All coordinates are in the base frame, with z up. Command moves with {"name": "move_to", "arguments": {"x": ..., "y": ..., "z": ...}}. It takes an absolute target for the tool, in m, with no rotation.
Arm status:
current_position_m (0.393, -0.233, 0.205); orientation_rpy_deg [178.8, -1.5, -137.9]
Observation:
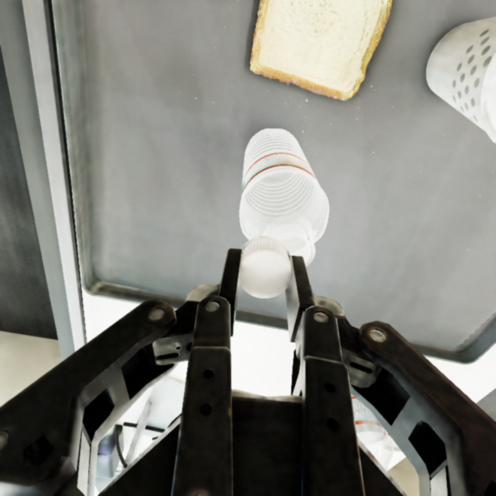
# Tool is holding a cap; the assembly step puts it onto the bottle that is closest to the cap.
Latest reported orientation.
[178.8, -1.5, -137.9]
